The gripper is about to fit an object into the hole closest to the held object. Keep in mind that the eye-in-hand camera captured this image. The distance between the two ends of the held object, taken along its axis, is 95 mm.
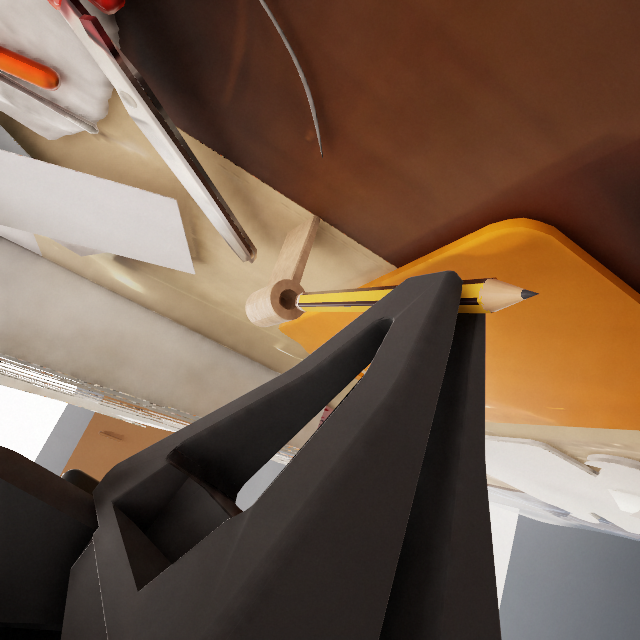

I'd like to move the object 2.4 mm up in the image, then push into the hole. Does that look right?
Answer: No. Tilt the object's tail end 7 degrees up in the image and 6 degrees away from the camera, pivoting on its leading end. Then make that move, and slide it straight in.

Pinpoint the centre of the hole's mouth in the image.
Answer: (289, 299)

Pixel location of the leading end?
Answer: (302, 301)

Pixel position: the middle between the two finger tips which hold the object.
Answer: (447, 288)

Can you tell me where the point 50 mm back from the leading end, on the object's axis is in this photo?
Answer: (384, 299)

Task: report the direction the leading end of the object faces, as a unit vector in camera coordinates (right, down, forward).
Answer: [-0.46, -0.02, 0.89]

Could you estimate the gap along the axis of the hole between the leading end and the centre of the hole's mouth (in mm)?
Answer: 8.6 mm

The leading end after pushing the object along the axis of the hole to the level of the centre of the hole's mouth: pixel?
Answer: (291, 305)

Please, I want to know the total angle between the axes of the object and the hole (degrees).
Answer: 9 degrees
